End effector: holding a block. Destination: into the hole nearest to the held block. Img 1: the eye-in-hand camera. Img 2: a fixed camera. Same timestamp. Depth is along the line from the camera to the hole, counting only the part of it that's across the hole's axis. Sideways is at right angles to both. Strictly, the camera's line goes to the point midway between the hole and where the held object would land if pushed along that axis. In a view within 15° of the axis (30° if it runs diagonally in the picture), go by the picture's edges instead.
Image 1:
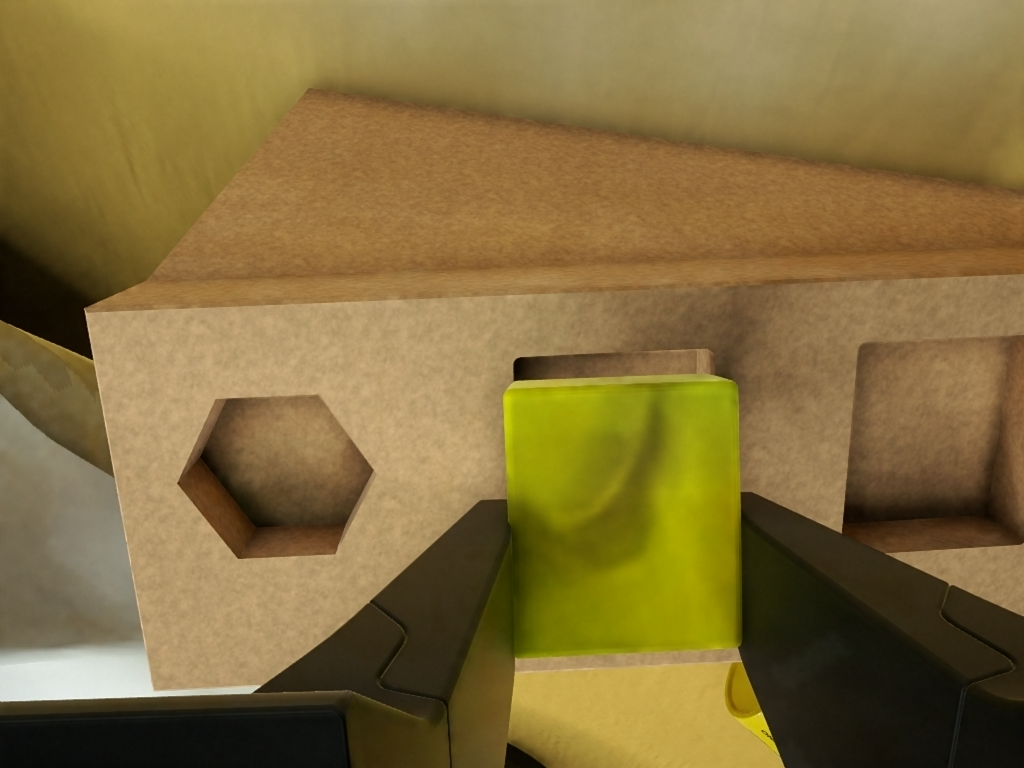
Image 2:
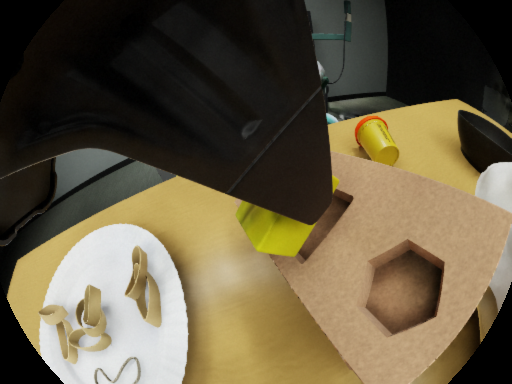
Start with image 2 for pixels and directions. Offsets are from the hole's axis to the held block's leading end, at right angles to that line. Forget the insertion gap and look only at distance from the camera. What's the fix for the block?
Move it away from the camera.

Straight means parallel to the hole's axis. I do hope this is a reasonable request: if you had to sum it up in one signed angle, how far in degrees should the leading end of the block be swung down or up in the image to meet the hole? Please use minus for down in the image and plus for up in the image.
-10.8°

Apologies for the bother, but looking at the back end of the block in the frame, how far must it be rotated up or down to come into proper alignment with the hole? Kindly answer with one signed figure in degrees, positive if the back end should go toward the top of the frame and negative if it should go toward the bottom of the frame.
+10.8°

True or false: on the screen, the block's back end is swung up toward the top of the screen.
False
